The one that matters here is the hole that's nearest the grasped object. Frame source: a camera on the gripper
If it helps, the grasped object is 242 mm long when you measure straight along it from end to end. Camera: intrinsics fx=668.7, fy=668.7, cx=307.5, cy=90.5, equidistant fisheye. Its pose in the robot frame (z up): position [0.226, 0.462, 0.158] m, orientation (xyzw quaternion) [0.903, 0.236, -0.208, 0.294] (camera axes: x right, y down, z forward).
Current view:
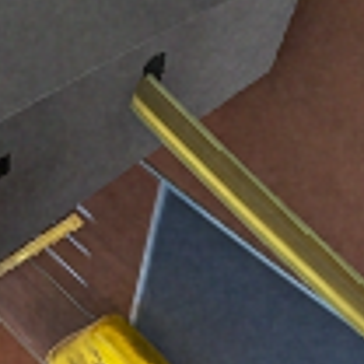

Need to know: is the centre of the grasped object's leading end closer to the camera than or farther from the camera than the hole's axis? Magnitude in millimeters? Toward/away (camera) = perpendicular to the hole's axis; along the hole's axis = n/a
3 mm closer
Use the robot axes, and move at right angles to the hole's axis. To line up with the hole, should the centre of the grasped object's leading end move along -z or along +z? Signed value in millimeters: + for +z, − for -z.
-5
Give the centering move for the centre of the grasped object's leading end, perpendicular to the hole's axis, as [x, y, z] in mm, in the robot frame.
[0.0, 0.7, -4.8]
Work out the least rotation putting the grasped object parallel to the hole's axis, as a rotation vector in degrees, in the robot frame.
[0, 6, 4]
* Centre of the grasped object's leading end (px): x=141, y=92
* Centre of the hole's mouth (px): x=151, y=77
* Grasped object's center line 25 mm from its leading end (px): x=218, y=170
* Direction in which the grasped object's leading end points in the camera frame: [-0.72, -0.64, 0.27]
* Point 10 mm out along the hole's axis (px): x=185, y=102
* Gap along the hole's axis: 1 mm
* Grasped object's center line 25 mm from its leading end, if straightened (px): x=228, y=158
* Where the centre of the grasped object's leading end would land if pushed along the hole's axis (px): x=136, y=88
